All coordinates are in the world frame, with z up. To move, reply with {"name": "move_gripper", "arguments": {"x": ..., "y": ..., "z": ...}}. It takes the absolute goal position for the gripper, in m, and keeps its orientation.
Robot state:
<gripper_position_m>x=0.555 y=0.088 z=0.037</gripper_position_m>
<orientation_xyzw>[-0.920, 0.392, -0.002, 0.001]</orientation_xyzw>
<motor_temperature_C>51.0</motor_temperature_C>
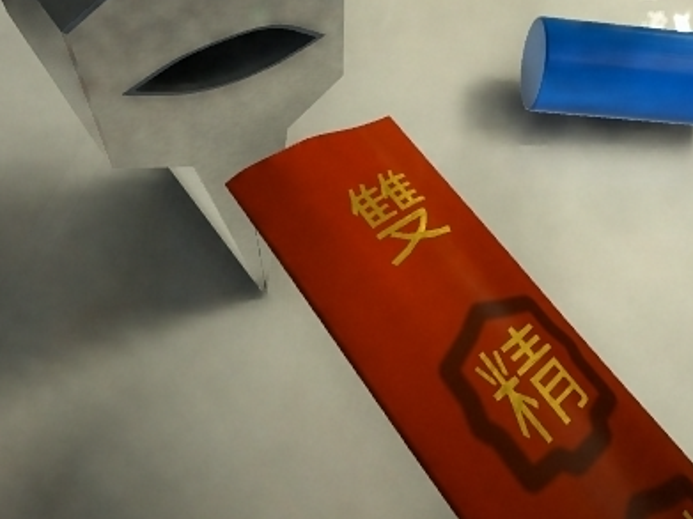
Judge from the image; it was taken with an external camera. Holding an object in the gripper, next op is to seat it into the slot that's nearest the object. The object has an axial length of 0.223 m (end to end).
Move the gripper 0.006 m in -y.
{"name": "move_gripper", "arguments": {"x": 0.555, "y": 0.082, "z": 0.037}}
